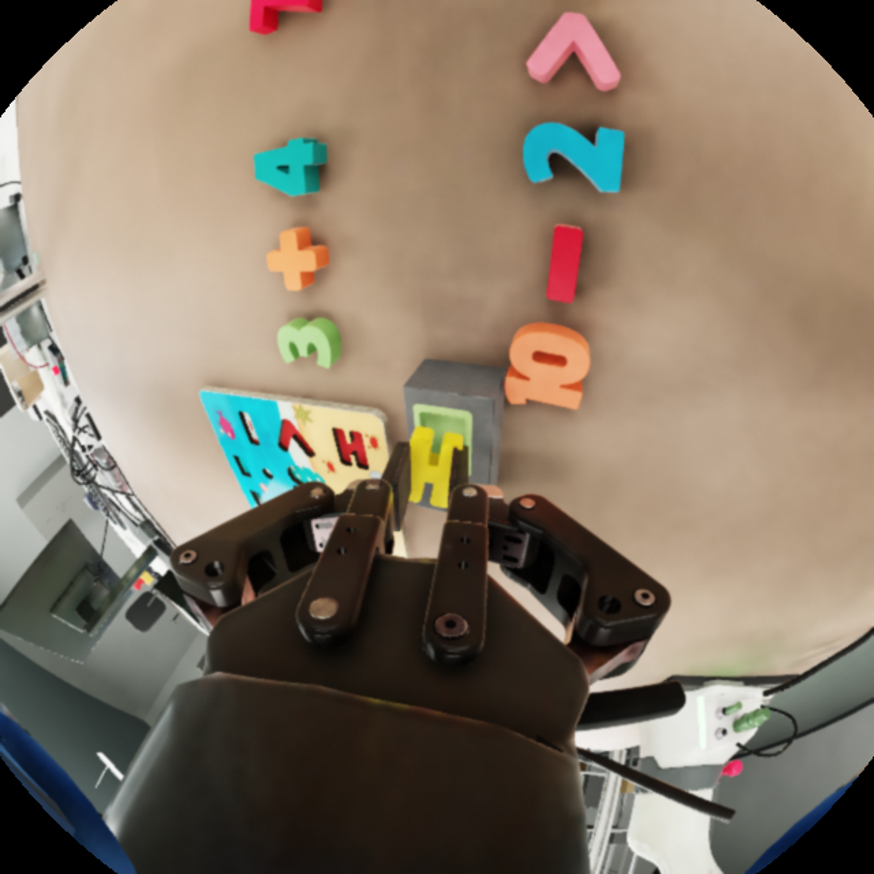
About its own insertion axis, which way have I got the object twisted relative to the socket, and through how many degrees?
Clockwise, through 9 degrees.

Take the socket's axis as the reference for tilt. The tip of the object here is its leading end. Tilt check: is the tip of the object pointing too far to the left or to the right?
left

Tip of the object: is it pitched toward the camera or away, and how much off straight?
Away, 18°
